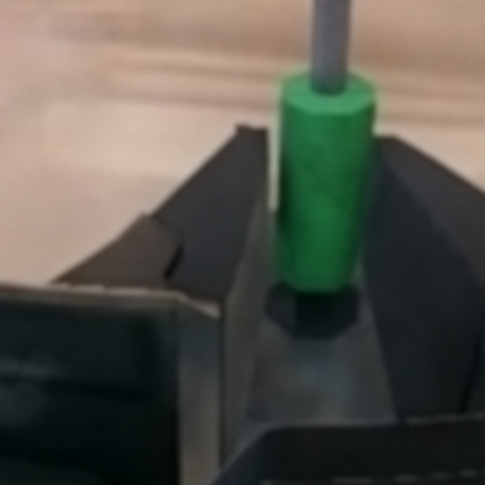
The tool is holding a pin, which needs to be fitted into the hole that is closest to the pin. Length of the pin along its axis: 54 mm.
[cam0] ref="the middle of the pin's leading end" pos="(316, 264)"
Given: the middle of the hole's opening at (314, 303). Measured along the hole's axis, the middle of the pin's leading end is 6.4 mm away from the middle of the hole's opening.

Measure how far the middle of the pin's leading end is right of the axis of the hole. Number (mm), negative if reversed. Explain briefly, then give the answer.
Leading end at (316, 264), hole at (314, 303)
Gap along the axis ≈ 6.4 mm
Pushed straight in, it lands at (315, 290)
Its miss has a component of 0.1 px right
Scale that way ≈ 6.34 px/mm
Offset = 0.1 / 6.34 = 0.0 mm
=> 0.0
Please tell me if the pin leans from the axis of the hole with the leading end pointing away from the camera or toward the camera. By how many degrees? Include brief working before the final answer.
If it were straight, the pin would be seen about 43° from end-on
It's seen about 50° from end-on
Its tail end leans 50 - 43 = 7° away from the camera, so its leading end points toward the camera
=> 7 deg toward
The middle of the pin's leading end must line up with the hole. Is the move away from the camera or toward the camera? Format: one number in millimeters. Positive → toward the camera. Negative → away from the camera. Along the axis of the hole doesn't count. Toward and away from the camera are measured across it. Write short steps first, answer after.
Leading end at (316, 264), hole at (314, 303)
Gap along the axis ≈ 6.4 mm
Pushed straight in, it lands at (315, 290)
Its miss has a component of 13.0 px away from the camera
Scale that way ≈ 4.7 px/mm
Offset = 13.0 / 4.7 = 2.8 mm
=> 2.8
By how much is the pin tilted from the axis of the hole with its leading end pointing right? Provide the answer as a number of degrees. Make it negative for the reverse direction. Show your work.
Leading end at (316, 264)
30 mm back along its center line: (328, 93)
If it were straight, that would be at (324, 107)
The difference has a component of 2.7 px right
At about 7.56 px/mm, that's 2.7 / 7.56 = 0.4 mm
Its tail end leans asin(0.4 / 30) = 1° that way, so its leading end points left
=> -1
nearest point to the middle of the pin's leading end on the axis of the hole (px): (315, 277)
